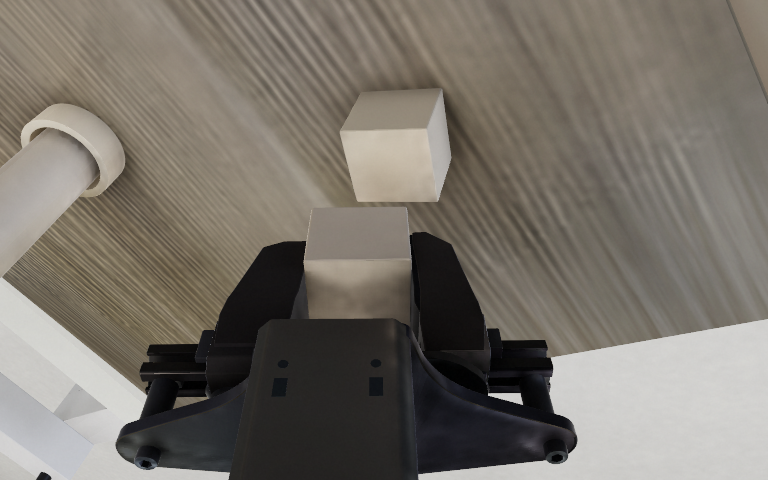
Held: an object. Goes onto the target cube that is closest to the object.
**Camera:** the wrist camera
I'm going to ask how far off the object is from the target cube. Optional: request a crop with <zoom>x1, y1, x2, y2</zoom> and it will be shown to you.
<zoom>240, 80, 500, 340</zoom>
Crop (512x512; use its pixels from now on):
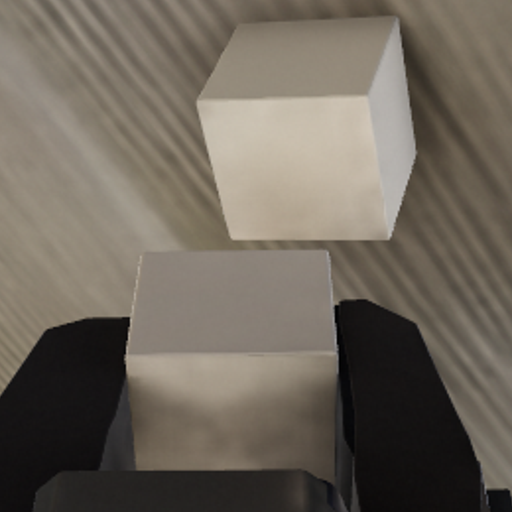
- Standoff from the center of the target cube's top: 30.9 mm
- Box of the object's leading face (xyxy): [140, 247, 329, 403]

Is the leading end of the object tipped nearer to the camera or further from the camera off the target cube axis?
Further

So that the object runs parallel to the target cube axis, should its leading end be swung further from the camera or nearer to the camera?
Nearer

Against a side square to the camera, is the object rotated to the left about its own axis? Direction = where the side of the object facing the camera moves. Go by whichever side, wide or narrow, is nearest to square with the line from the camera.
Yes
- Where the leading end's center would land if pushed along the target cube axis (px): [285, 213]

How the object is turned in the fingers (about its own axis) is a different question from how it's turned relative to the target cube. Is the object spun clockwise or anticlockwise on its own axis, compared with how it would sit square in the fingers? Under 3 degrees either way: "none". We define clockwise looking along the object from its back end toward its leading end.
none

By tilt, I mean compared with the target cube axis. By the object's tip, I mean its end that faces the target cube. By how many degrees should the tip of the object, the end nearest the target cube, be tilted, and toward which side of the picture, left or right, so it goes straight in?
12° to the right

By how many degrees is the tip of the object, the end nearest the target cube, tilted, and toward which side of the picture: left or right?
12° to the left
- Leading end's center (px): [237, 328]
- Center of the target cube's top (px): [294, 173]
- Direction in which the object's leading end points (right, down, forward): [-0.02, -0.56, 0.83]

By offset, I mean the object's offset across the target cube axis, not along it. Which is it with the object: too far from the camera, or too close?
Too far from the camera, 9.1 mm.
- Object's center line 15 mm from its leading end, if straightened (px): [210, 393]

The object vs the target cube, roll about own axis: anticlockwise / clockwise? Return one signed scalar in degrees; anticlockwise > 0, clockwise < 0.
-9
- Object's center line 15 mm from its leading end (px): [236, 384]
